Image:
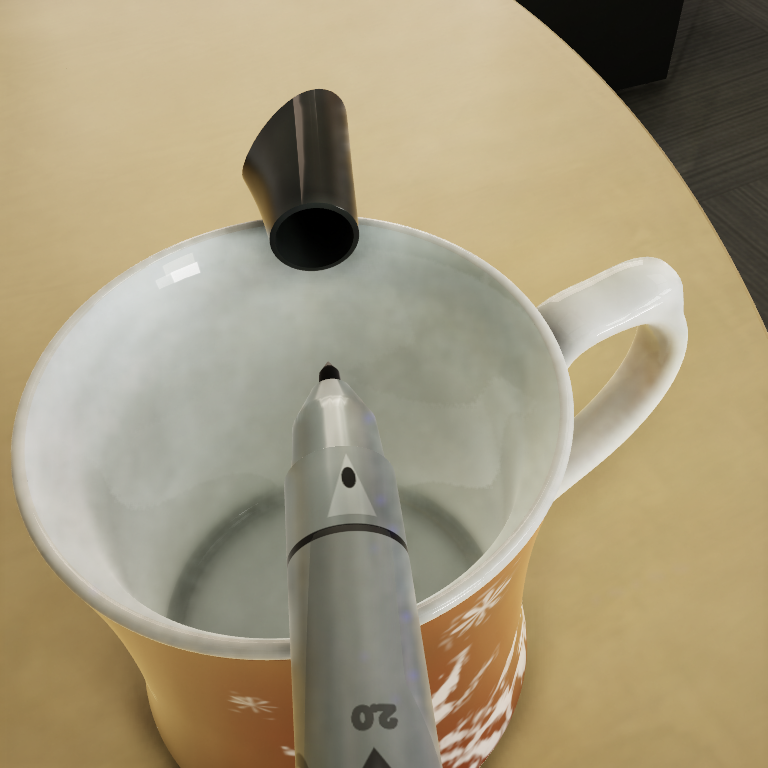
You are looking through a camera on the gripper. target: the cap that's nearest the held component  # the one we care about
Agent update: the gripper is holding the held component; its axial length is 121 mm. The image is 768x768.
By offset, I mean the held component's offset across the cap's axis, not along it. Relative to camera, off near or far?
Near
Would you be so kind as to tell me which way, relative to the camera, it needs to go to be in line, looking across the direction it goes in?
Away from the camera
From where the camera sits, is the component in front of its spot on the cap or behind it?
in front
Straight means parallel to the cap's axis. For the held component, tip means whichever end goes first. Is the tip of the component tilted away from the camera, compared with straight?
Yes
